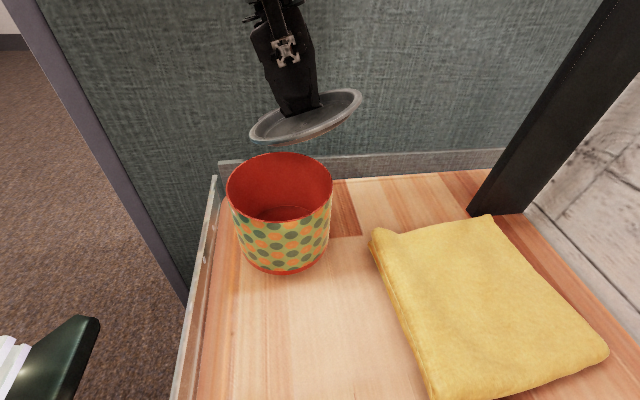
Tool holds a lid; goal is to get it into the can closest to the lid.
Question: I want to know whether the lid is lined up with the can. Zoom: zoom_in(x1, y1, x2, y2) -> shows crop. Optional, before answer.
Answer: zoom_in(140, 30, 420, 310)
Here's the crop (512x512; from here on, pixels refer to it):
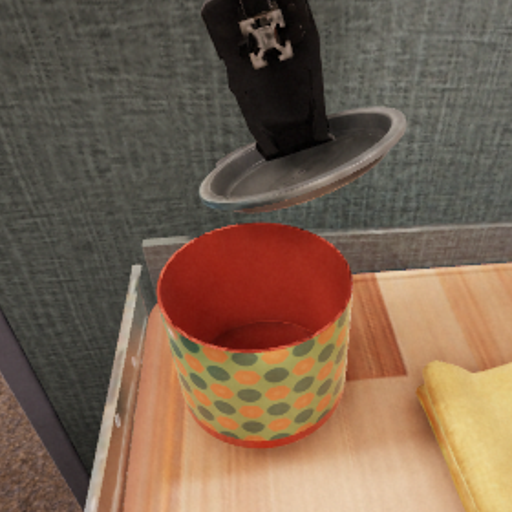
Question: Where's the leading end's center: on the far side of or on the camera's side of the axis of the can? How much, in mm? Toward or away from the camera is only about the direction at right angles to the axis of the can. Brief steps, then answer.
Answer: Leading end at [306, 171], can at [256, 278]
Gap along the axis ≈ 29.7 mm
Pushed straight in, it lands at [306, 246]
Its miss has a component of 30.1 px away from the camera
Scale that way ≈ 1.88 px/mm
Offset = 30.1 / 1.88 = 16.0 mm
Final answer: 16.0 mm to the far side
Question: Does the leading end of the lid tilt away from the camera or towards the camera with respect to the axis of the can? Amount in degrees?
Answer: 13° towards
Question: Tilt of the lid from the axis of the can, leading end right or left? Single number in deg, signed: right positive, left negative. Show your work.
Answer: Leading end at [306, 171]
10 mm back along its center line: [294, 140]
If it were straight, that would be at [306, 141]
The difference has a component of 11.0 px left
At about 3.33 px/mm, that's 11.0 / 3.33 = 3.3 mm
Its top leans asin(3.3 / 10) = 19° that way, so its leading end points right
Final answer: 19
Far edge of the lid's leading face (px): [307, 145]
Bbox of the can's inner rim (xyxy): [159, 224, 350, 349]
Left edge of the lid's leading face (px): [223, 201]
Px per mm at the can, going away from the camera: 2.0
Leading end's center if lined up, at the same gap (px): [249, 200]
